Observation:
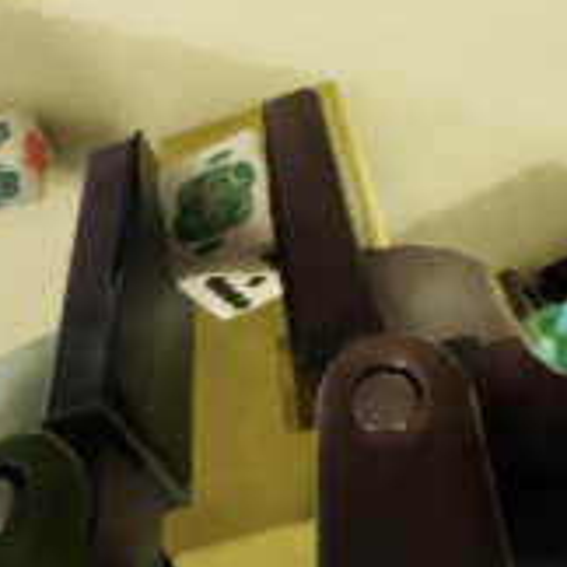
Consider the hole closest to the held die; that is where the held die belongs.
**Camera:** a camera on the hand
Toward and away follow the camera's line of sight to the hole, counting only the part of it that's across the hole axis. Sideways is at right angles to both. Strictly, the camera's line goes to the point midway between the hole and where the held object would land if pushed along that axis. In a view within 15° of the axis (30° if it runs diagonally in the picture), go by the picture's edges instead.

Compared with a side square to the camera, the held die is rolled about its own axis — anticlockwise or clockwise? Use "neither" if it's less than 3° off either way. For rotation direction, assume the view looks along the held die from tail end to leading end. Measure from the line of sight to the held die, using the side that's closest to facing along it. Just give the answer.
Clockwise
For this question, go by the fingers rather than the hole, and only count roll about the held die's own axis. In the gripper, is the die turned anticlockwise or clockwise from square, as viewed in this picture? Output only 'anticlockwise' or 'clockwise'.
anticlockwise
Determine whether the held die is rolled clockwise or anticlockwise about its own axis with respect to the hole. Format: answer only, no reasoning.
Anticlockwise
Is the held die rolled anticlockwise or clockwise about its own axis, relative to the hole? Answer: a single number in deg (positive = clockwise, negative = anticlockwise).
-7
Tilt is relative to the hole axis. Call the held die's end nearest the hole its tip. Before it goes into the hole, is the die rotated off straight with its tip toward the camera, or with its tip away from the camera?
It's rotated with its tip away from the camera.
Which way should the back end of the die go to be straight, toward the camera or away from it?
Away from the camera, by 18°.
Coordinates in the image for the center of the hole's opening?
[328, 369]
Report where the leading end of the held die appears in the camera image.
[257, 245]
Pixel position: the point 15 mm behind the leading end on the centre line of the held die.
[219, 204]
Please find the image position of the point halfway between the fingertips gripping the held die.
[229, 168]
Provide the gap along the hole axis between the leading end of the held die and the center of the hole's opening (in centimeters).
3.17 cm
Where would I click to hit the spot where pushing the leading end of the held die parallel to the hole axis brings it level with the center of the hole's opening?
[328, 371]
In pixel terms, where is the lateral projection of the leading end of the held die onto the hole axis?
[258, 244]
